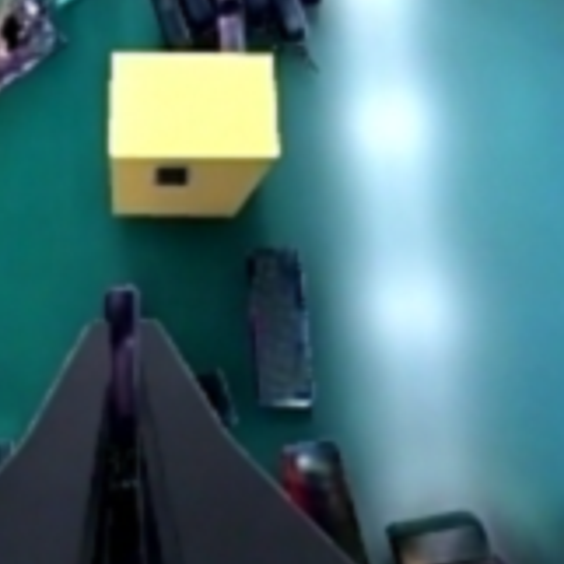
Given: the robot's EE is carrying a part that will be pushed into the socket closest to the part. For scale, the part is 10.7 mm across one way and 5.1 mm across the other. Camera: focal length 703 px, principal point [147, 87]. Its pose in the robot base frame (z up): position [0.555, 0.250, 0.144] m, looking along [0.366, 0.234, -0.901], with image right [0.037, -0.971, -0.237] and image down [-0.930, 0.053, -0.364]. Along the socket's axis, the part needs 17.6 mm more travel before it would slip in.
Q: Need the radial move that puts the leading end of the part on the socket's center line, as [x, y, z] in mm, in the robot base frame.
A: [0.3, -7.6, -2.1]

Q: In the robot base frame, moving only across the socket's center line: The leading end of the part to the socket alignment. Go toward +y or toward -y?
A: -y

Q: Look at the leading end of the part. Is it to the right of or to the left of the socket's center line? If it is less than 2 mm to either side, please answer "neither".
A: Left

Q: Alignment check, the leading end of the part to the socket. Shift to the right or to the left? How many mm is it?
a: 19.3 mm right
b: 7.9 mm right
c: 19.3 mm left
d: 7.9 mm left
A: b

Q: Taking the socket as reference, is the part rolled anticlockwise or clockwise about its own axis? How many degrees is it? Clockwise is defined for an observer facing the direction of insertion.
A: 1.0 degrees anticlockwise

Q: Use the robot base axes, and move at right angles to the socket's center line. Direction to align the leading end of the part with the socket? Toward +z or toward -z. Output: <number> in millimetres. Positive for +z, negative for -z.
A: -2.1

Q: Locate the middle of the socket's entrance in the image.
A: [172, 176]

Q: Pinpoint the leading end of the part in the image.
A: [122, 287]

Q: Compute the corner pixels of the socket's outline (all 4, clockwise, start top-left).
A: [156, 167], [193, 167], [186, 185], [153, 184]

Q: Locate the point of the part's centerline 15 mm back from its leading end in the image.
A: [122, 393]

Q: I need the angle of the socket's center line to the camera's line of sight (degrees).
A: 75.3

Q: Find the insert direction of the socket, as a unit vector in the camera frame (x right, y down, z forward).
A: [0.00, -0.93, 0.37]

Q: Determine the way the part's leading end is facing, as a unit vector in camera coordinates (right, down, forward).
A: [-0.02, -0.93, 0.37]

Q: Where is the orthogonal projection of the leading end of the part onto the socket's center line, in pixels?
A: [173, 287]

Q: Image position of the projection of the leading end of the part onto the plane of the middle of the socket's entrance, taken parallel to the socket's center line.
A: [124, 176]
